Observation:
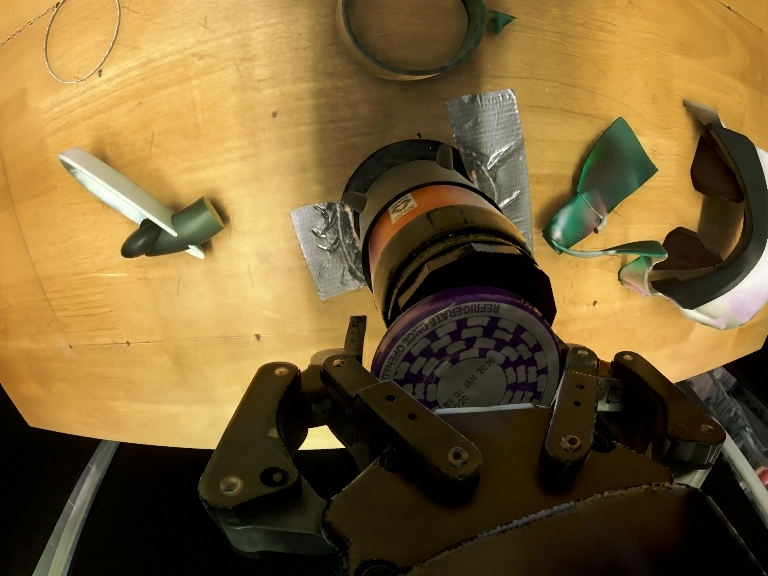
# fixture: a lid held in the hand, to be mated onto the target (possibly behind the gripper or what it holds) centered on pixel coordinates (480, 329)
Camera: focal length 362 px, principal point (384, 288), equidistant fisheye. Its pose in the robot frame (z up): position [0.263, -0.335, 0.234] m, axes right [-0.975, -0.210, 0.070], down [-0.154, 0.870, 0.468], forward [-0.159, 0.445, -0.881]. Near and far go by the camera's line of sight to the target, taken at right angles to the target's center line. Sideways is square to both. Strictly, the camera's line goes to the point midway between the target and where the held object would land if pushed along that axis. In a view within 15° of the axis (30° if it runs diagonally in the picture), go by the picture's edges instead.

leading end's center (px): (466, 377)
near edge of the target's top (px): (451, 260)
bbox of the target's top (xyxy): [397, 250, 556, 390]
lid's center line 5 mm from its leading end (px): (470, 384)
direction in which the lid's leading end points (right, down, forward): [-0.02, -0.29, 0.96]
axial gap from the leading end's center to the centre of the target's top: 9.0 mm
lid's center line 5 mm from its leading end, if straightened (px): (470, 387)
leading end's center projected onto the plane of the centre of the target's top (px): (460, 361)
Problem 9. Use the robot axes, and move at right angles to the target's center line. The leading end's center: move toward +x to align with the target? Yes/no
no
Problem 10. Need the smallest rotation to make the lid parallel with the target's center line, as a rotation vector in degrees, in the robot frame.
[-10, -5, 0]
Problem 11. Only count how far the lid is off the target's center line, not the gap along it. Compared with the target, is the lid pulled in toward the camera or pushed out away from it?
Pushed out
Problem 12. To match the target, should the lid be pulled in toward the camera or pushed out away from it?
Pulled in
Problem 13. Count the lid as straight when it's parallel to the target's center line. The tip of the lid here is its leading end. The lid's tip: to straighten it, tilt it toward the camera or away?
Toward, by 11°.
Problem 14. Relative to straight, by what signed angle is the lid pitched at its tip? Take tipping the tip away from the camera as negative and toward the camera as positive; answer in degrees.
-11°
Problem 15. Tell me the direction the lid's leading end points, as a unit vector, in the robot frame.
[-0.09, 0.18, -0.98]
